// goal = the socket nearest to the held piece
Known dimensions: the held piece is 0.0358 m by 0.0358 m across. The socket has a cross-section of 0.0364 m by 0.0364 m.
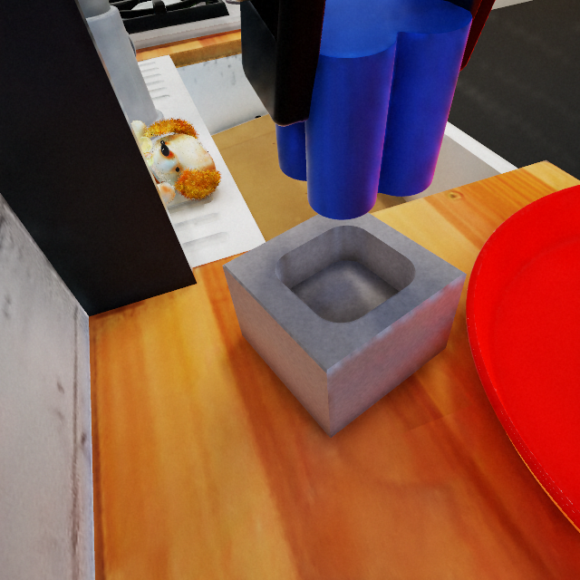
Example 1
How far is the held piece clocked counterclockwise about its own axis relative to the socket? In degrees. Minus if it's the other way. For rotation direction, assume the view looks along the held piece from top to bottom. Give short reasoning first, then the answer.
Across its bottom, its midline runs from [295, 189] to [406, 149]
Matched to the socket, that would run from [302, 195] to [399, 144]
So it's rolled about 10° clockwise
Answer: -10

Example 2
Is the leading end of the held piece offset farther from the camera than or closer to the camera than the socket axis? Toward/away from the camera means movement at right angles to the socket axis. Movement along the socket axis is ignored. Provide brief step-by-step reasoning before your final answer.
Bottom at [353, 168], socket at [343, 268]
Gap along the axis ≈ 29.8 mm
Pushed straight in, it lands at [352, 249]
Its miss has a component of 19.2 px farther from the camera
Scale that way ≈ 2.1 px/mm
Offset = 19.2 / 2.1 = 9.1 mm
Answer: farther

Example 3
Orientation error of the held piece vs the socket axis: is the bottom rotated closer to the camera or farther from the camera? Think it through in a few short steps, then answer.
Bottom at [353, 168]
30 mm back along its center line: [360, 56]
If it were straight, that would be at [354, 51]
The difference has a component of 4.3 px closer to the camera
At about 1.54 px/mm, that's 4.3 / 1.54 = 2.8 mm
Its top leans asin(2.8 / 30) = 5° that way, so its bottom points farther from the camera
Answer: farther

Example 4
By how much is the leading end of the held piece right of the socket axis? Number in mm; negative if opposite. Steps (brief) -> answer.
Bottom at [353, 168], socket at [343, 268]
Gap along the axis ≈ 29.8 mm
Pushed straight in, it lands at [352, 249]
Its miss has a component of 8.4 px right
Scale that way ≈ 3.13 px/mm
Offset = 8.4 / 3.13 = 2.7 mm
Answer: 2.7
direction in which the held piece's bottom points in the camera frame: [0.06, 0.62, 0.78]
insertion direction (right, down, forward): [0.10, 0.69, 0.72]
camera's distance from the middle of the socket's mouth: 13.6 cm
